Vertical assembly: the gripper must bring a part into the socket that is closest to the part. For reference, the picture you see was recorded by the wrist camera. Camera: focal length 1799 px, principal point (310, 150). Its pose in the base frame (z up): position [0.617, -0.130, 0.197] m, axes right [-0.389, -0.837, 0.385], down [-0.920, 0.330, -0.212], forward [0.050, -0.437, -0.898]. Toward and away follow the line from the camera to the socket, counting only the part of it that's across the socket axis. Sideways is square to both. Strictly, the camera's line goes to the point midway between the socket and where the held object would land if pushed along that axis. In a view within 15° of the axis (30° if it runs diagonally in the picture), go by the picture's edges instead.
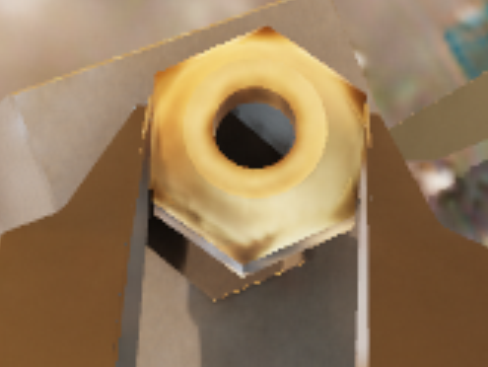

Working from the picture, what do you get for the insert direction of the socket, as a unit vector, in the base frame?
[0.00, 0.00, -1.00]
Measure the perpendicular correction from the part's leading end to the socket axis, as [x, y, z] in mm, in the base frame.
[-0.5, -0.1, 0.0]
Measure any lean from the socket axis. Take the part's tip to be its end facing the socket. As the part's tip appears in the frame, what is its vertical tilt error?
Tip tilted down
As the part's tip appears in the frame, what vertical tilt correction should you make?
Tip tilted up
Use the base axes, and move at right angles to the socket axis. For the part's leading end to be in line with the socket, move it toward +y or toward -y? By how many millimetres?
0.1 mm -y
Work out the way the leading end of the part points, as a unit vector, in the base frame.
[-0.13, -0.33, -0.93]
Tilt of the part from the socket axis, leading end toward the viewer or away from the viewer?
Away
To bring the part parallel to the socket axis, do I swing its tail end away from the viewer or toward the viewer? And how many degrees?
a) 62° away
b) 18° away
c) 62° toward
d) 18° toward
b
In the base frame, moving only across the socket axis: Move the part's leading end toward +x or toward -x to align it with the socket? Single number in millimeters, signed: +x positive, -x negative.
-0.5
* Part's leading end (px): (254, 161)
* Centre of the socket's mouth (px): (225, 183)
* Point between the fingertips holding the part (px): (254, 113)
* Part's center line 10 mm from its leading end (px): (255, 143)
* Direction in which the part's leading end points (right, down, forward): [-0.03, 0.21, 0.98]
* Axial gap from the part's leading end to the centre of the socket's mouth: 11.1 mm
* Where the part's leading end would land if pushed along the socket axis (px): (222, 180)
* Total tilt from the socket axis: 21°
